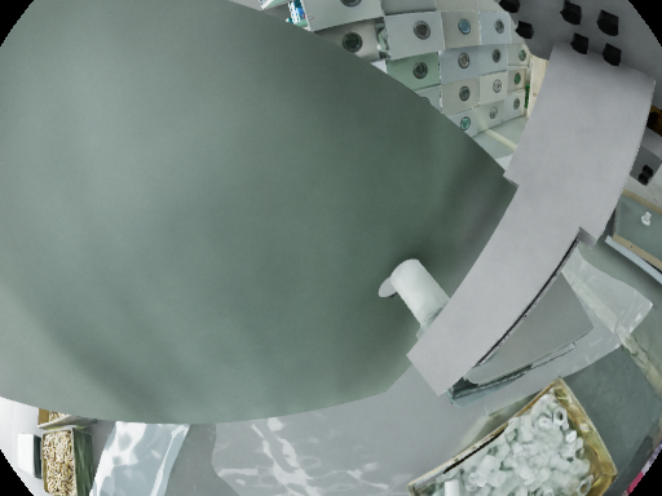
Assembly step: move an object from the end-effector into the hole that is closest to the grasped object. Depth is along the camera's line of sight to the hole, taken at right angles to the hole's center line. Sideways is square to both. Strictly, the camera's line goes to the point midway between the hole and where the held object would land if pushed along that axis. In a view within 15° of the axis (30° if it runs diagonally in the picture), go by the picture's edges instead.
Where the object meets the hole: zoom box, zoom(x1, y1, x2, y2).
zoom(340, 190, 480, 330)
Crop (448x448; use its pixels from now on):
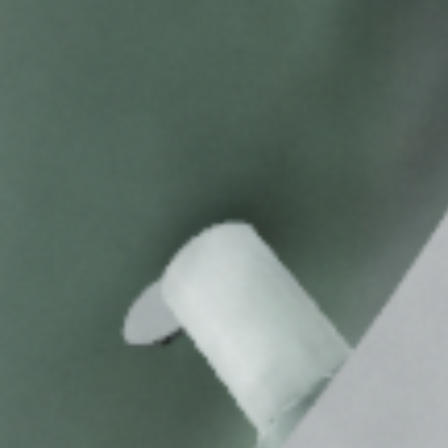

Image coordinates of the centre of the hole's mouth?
[169, 309]

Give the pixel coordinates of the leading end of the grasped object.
[204, 259]

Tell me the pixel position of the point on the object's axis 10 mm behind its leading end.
[263, 335]

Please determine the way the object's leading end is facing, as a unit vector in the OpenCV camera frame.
[-0.41, -0.66, 0.63]

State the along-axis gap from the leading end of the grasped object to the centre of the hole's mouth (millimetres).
2.0

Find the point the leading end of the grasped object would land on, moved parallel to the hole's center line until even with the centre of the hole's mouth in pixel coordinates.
[193, 247]

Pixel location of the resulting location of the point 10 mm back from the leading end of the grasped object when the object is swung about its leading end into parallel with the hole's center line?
[266, 325]

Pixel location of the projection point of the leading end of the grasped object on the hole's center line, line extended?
[179, 321]

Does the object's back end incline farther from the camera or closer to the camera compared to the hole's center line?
Farther

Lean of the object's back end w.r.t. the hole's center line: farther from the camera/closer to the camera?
Farther

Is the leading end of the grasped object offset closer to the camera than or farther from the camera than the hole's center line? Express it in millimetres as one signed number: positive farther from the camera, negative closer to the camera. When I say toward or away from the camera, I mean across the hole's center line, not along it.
-5.5

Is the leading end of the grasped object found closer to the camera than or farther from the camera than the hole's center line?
Closer

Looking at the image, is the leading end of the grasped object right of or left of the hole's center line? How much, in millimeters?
6.0 mm right
